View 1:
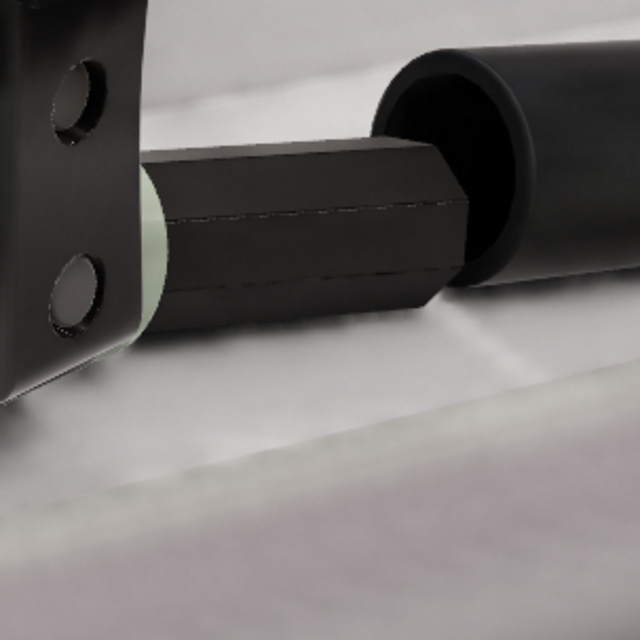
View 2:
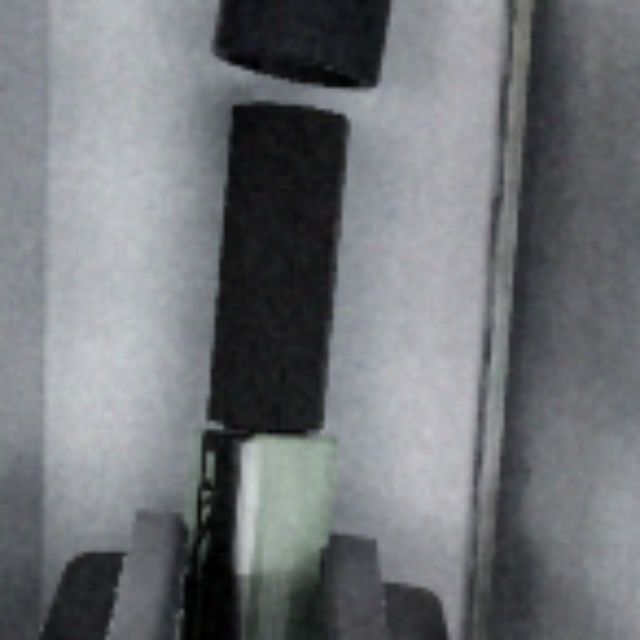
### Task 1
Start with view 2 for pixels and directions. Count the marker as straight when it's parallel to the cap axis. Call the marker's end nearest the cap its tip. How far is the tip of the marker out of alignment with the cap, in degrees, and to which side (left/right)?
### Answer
5 degrees, left
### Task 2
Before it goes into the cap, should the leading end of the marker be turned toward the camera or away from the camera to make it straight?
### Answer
toward
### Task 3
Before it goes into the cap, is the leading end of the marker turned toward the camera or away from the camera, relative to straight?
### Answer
away
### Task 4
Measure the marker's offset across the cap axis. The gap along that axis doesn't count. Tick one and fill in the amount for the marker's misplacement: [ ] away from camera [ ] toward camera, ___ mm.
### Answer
Away from camera, 3.9 mm
